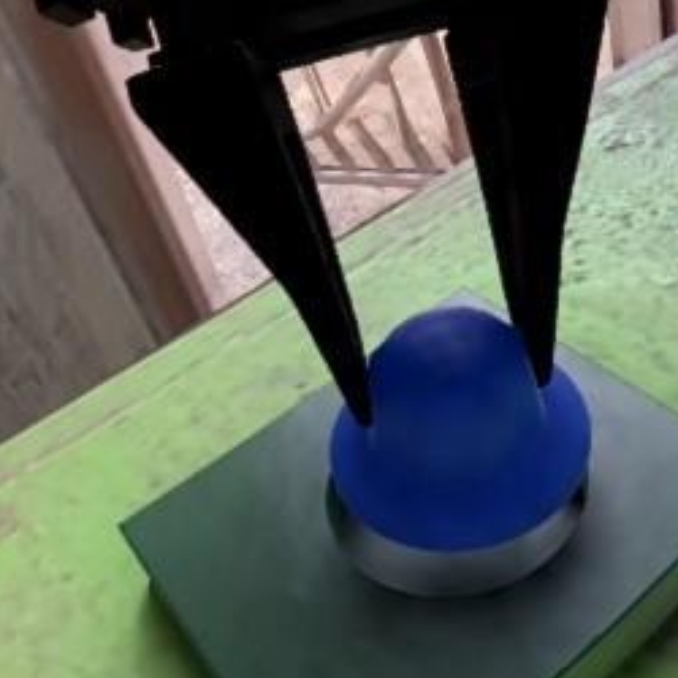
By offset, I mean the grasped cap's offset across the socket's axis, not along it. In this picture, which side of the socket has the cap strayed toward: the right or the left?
It has strayed toward the right.
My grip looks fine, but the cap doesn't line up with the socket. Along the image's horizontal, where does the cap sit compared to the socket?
To the right of it.
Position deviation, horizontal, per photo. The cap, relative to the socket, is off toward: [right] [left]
Right
